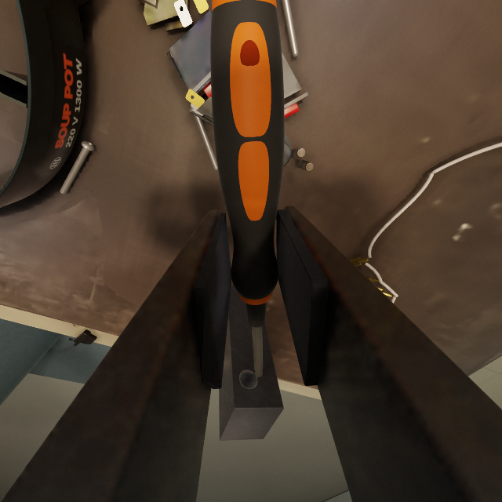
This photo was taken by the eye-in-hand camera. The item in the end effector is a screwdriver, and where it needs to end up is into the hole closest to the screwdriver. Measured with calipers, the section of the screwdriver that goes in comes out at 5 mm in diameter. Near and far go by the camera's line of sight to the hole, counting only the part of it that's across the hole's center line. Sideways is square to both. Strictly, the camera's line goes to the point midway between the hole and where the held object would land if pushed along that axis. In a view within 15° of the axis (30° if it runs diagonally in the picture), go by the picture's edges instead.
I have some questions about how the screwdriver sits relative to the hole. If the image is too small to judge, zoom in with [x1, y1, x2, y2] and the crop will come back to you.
[230, 310, 330, 410]
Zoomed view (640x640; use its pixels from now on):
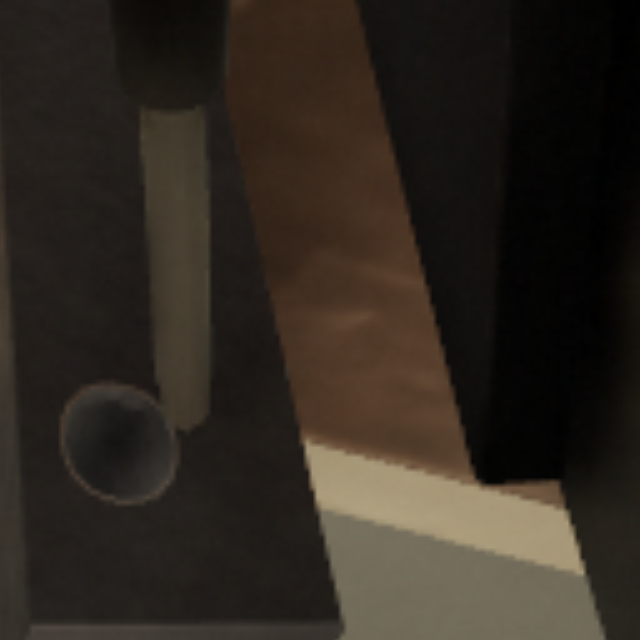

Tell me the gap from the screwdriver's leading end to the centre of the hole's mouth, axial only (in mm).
4.1 mm

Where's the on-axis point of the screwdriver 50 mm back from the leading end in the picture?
(169, 36)

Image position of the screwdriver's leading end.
(185, 425)

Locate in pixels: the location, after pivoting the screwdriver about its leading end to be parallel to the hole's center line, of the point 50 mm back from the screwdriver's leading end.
(376, 43)

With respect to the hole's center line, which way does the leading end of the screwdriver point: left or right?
Right

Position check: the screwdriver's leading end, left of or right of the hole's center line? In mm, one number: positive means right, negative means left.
4.7

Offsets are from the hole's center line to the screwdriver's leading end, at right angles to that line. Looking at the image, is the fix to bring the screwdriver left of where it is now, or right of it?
The fix is to bring it left.

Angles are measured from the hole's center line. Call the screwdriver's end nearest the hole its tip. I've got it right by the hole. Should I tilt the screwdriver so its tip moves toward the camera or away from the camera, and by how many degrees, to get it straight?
Tip toward the camera, 9°

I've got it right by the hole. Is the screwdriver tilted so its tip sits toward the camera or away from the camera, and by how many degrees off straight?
Tip away from the camera, 9°

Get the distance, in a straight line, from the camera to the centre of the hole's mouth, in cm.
15.5 cm

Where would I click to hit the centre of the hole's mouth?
(119, 441)

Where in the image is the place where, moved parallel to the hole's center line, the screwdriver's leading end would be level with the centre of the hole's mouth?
(172, 450)

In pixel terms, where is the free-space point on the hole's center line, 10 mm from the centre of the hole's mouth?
(148, 377)

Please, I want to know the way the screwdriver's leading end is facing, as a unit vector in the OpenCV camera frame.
[0.04, 0.85, 0.52]

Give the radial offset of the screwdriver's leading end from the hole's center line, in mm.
5.1 mm
